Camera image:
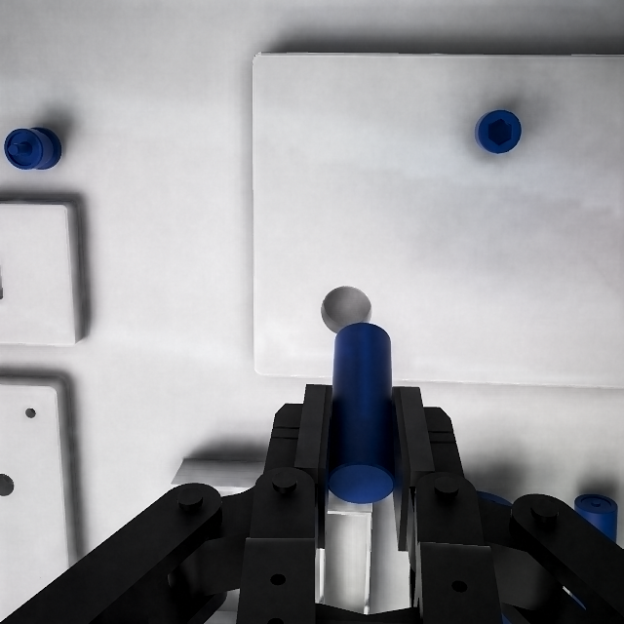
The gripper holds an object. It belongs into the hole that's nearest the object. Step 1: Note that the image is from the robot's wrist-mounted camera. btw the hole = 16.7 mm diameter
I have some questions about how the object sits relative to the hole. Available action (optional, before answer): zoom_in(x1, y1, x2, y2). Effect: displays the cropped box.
zoom_in(270, 220, 580, 530)
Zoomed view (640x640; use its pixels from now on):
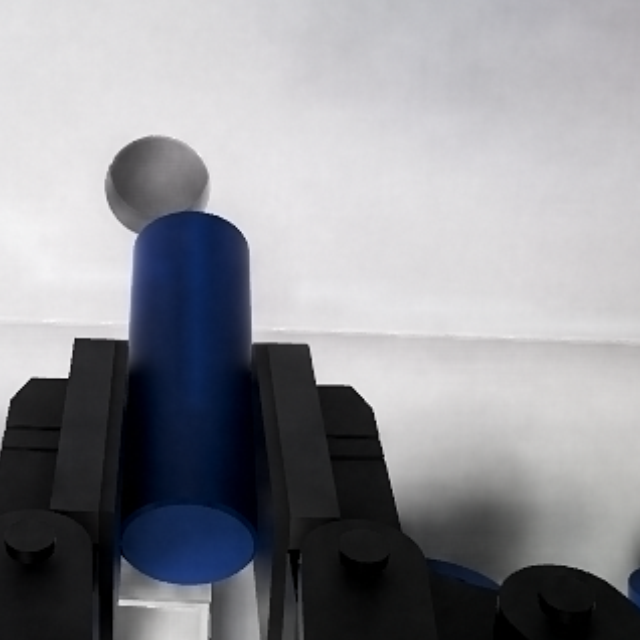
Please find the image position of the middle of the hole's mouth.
(157, 187)
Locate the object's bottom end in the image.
(191, 252)
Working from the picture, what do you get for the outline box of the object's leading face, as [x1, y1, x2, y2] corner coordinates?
[133, 208, 249, 293]
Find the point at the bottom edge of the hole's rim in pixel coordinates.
(157, 237)
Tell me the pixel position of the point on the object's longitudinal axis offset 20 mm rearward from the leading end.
(189, 358)
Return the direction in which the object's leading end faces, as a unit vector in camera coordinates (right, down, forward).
[0.06, -0.65, 0.76]
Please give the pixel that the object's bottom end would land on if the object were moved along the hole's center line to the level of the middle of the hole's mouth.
(192, 190)
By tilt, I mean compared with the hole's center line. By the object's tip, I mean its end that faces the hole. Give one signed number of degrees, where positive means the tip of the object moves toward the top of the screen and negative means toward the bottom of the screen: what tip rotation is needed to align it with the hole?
-27.2
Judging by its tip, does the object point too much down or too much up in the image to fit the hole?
up
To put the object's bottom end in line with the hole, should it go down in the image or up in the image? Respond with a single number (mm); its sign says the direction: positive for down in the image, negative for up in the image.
-0.4
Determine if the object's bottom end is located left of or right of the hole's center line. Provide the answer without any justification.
right
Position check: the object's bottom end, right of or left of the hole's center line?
right
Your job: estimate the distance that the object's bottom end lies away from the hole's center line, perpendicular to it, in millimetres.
5.5
